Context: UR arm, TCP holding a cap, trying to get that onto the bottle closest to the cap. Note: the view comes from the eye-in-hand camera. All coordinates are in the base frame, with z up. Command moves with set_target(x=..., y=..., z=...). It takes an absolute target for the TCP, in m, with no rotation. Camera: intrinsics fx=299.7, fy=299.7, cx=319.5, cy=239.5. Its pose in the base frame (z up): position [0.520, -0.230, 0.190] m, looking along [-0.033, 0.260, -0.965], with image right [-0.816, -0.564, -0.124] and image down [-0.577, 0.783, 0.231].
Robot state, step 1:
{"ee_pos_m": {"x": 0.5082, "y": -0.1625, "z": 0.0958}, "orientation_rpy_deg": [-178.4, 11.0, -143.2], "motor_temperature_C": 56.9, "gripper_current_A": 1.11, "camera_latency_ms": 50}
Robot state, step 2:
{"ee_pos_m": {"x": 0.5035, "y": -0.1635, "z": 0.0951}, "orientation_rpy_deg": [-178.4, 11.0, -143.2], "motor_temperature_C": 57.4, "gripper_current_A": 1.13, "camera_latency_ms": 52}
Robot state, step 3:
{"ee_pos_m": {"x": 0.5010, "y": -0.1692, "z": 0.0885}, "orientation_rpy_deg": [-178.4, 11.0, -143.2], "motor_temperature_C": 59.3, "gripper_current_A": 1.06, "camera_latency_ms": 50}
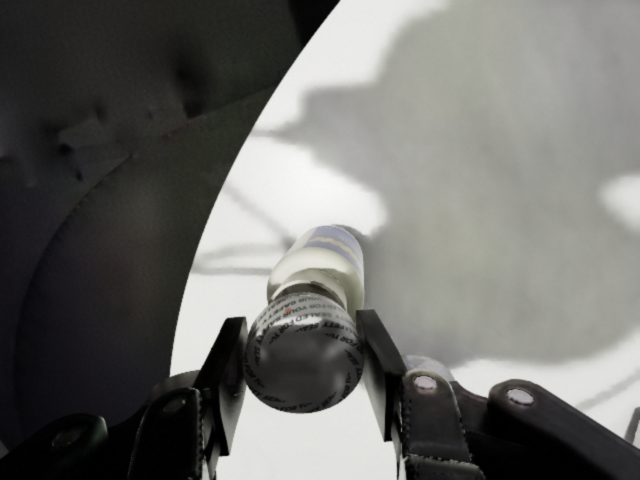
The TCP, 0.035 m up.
set_target(x=0.5010, y=-0.1692, z=0.1235)
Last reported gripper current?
1.06 A
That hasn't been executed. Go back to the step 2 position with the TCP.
set_target(x=0.5035, y=-0.1635, z=0.0951)
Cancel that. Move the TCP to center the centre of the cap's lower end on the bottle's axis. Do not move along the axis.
set_target(x=0.5027, y=-0.1716, z=0.0885)
